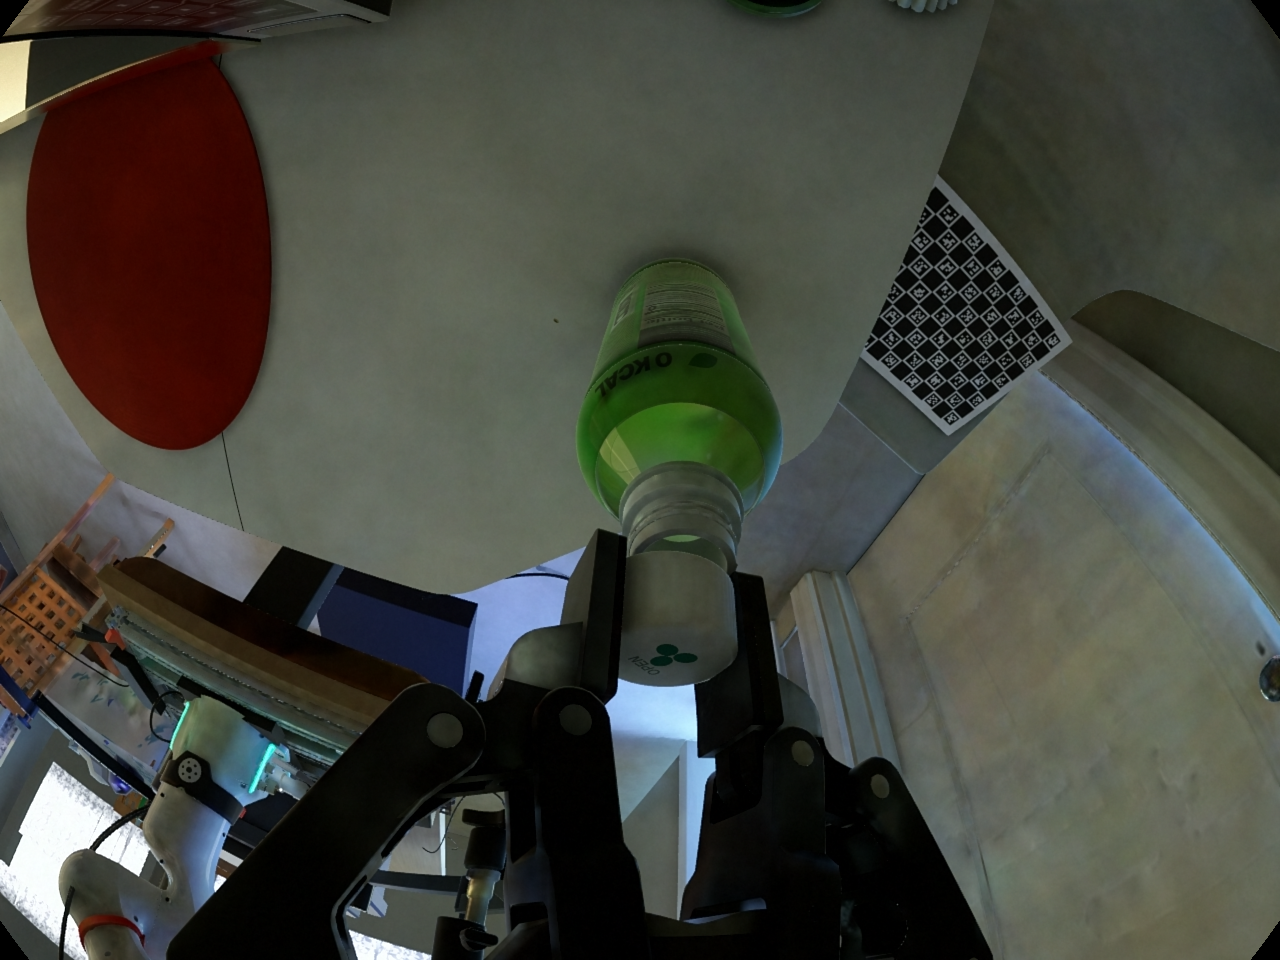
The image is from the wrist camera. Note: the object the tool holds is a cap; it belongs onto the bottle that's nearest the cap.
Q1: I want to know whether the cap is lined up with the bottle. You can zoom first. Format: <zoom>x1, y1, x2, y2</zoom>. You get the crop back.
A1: <zoom>560, 440, 840, 720</zoom>
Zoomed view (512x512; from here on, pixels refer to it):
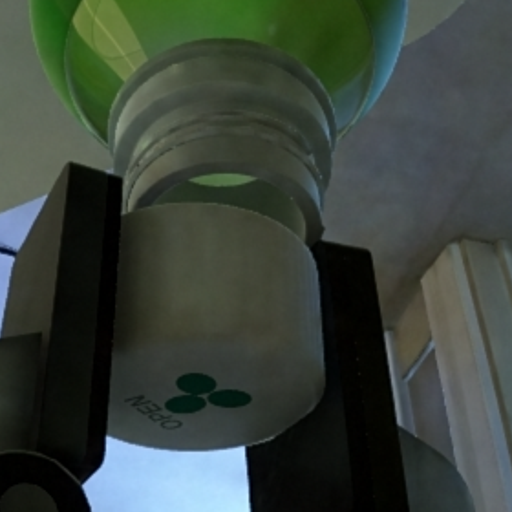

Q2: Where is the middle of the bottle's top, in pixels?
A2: (224, 237)

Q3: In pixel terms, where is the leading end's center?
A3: (192, 274)

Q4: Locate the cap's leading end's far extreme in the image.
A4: (193, 337)

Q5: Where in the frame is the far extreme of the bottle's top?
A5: (223, 304)

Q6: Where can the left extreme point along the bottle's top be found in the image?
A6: (124, 237)

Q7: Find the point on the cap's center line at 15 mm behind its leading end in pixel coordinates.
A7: (191, 383)

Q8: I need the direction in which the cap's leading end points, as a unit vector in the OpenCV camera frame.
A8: [0.04, -0.69, 0.72]

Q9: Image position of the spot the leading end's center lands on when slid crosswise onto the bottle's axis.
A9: (225, 275)

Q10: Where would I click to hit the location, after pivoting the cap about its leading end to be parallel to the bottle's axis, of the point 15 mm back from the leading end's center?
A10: (190, 371)

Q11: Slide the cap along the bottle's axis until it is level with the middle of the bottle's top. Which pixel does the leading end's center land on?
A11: (193, 236)

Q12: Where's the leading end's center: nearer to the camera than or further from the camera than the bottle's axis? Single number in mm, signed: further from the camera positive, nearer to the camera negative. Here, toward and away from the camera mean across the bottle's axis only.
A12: -0.3

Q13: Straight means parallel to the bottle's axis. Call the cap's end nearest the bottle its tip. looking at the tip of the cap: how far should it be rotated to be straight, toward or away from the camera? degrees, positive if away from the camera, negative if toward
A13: +10°

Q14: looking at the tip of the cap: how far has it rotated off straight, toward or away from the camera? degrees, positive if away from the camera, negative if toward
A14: -10°

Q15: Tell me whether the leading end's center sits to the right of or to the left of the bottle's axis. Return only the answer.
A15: left

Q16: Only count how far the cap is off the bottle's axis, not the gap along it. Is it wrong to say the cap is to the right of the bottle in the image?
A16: Yes

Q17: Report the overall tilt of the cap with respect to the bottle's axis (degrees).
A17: 10°
